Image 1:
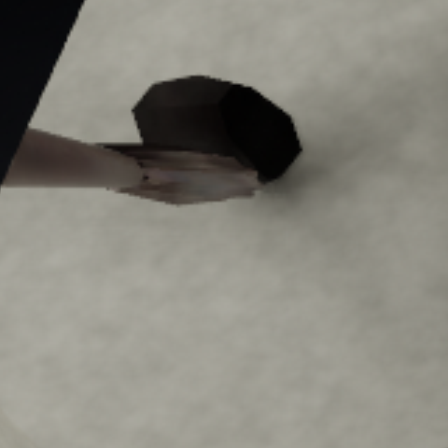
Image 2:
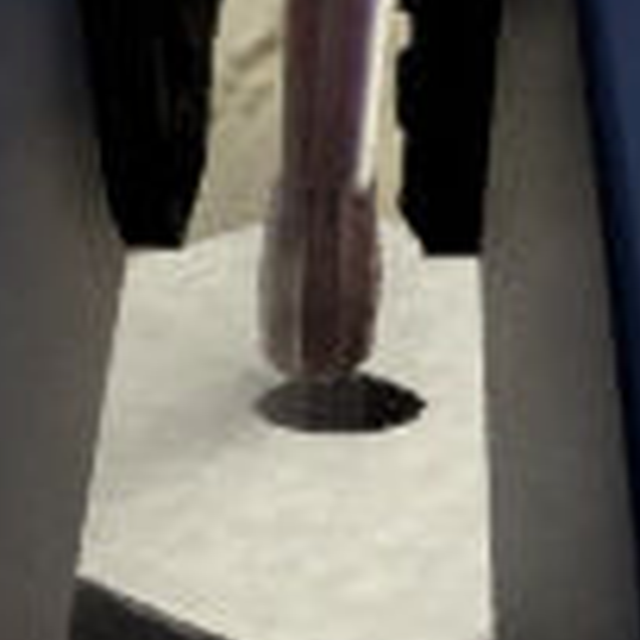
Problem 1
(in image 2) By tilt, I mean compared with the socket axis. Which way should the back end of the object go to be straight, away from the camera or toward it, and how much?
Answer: Away from the camera, 3 degrees.
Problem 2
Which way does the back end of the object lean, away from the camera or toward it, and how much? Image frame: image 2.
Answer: Toward the camera, 3 degrees.
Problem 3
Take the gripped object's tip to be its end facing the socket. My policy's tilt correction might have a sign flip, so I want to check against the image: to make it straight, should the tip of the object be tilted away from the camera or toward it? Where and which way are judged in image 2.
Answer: The tip should be tilted toward the camera.
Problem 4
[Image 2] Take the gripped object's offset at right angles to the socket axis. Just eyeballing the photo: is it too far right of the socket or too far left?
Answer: It's too far left.
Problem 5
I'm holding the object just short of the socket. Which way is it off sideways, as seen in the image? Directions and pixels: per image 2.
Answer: Left.
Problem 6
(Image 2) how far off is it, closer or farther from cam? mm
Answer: farther, 2.1 mm
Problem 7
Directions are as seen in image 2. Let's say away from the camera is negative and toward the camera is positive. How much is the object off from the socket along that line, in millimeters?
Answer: -2.1 mm
